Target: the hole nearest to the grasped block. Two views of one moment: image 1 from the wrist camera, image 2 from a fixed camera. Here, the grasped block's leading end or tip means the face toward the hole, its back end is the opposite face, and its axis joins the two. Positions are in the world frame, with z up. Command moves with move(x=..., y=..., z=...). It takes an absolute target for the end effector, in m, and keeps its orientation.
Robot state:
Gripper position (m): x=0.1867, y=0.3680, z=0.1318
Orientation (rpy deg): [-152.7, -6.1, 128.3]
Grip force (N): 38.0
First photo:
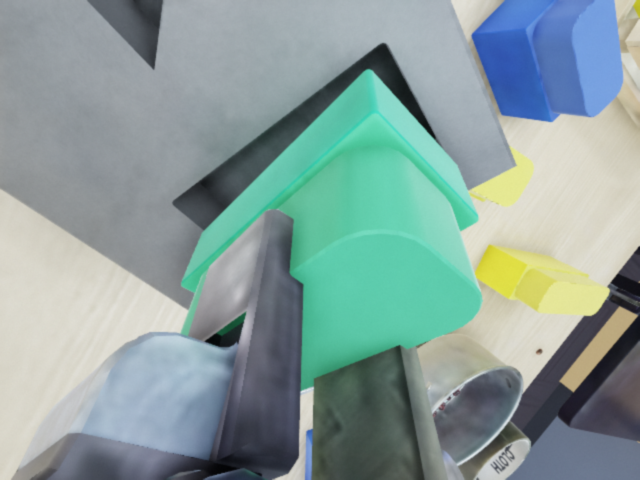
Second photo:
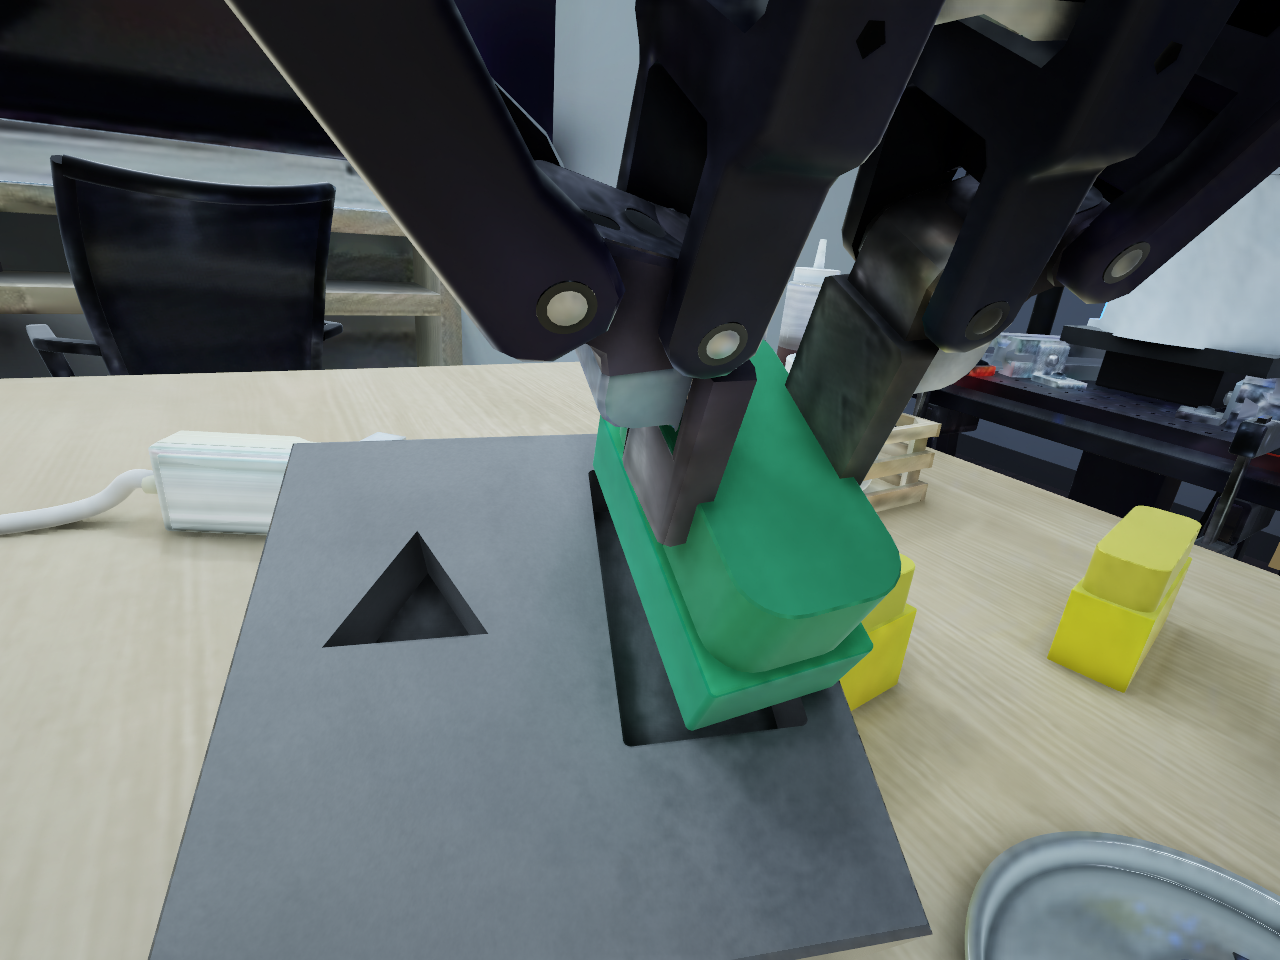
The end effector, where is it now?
x=0.1867, y=0.3680, z=0.1318
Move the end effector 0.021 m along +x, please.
move(x=0.2077, y=0.3680, z=0.1318)
